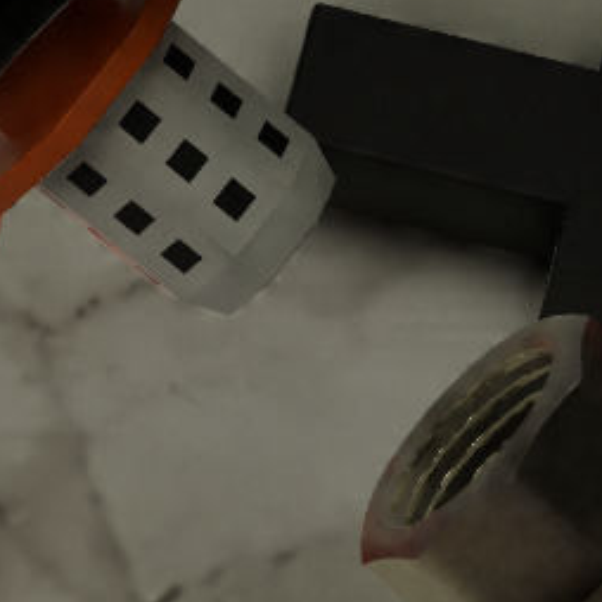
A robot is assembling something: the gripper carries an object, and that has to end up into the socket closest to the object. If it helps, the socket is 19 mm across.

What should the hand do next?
Swing the object's back end 2° nearer to the camera, pivoting on its leading end. Move the object 1.2 mm toward the bottom of the picture and 1.2 mm nearer to the camera. Then slide it straight in.

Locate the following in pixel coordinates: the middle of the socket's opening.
(465, 432)

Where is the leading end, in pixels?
(276, 246)

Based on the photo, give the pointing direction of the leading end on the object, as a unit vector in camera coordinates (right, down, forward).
[0.76, 0.61, 0.21]

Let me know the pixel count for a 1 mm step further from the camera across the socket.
3.6

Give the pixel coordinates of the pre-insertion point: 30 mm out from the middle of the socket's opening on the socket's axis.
(200, 199)

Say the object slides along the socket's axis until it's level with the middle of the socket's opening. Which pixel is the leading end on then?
(472, 418)

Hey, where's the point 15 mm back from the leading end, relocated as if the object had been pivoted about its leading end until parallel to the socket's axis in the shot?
(142, 128)
